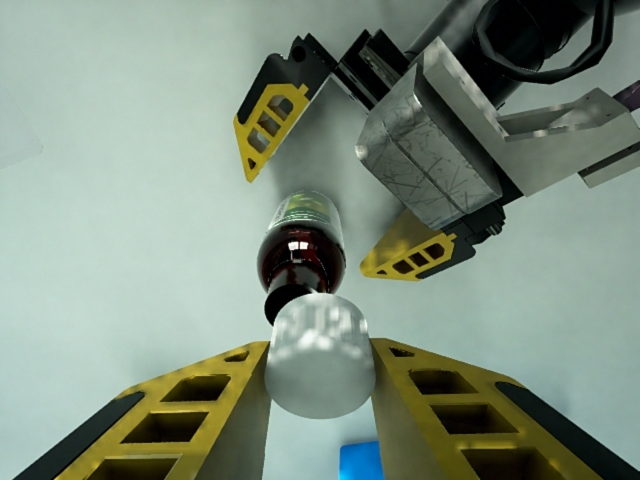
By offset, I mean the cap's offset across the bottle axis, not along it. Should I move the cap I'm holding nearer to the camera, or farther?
I should move it farther.
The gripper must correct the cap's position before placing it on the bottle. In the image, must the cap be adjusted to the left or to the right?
To the left
